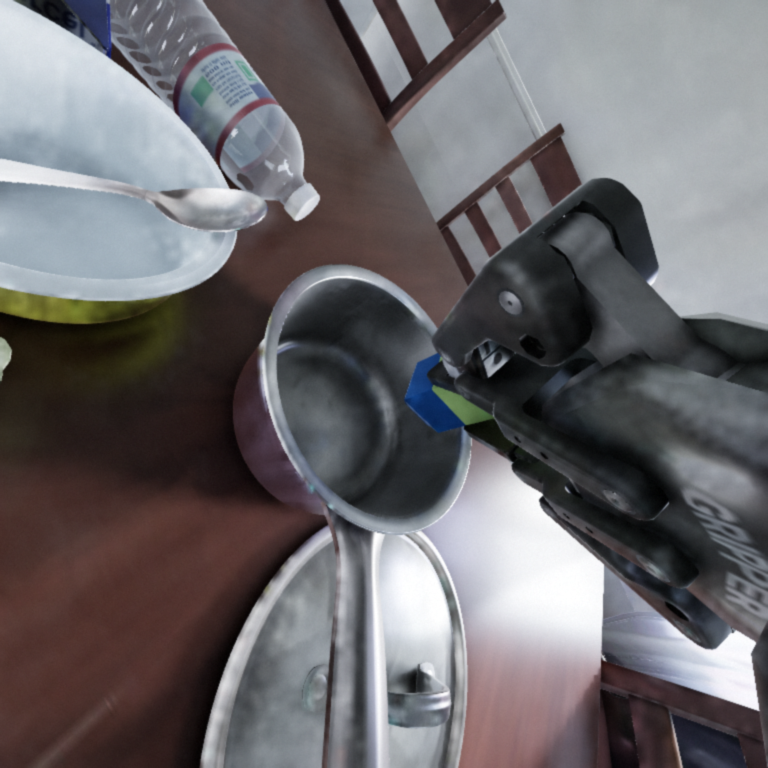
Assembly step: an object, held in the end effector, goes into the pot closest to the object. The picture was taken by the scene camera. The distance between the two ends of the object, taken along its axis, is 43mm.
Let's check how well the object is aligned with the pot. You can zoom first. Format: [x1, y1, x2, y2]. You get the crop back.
[130, 160, 560, 590]
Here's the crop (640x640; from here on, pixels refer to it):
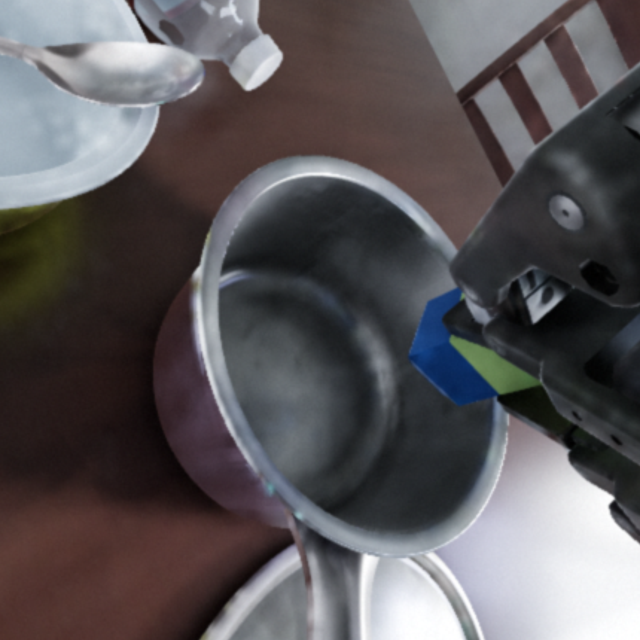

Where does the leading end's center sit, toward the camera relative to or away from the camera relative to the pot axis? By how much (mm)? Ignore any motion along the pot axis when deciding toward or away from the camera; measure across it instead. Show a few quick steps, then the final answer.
Leading end at (434, 355), pot at (391, 336)
Gap along the axis ≈ 2.3 mm
Pushed straight in, it lands at (429, 357)
Its miss has a component of 27.3 px away from the camera
Scale that way ≈ 1.54 px/mm
Offset = 27.3 / 1.54 = 17.7 mm
=> Away, 17.7 mm

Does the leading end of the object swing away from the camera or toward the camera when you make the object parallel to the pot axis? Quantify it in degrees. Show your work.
Leading end at (434, 355)
10 mm back along its center line: (453, 348)
If it were straight, that would be at (453, 348)
The difference has a component of 0.2 px away from the camera
At about 1.4 px/mm, that's 0.2 / 1.4 = 0.1 mm
Its back end leans asin(0.1 / 10) = 1° that way, so its leading end points toward the camera
=> Away, 1°

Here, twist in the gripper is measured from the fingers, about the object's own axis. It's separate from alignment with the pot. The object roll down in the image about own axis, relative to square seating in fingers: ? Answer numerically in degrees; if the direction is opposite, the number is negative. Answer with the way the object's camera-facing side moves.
9

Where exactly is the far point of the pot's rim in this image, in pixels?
(476, 306)

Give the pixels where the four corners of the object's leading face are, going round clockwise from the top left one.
(421, 312), (459, 352), (447, 401), (404, 360)

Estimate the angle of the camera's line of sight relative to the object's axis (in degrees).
55°

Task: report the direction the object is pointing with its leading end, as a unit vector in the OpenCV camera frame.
[-0.69, 0.32, 0.65]

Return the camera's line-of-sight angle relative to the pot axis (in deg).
50°
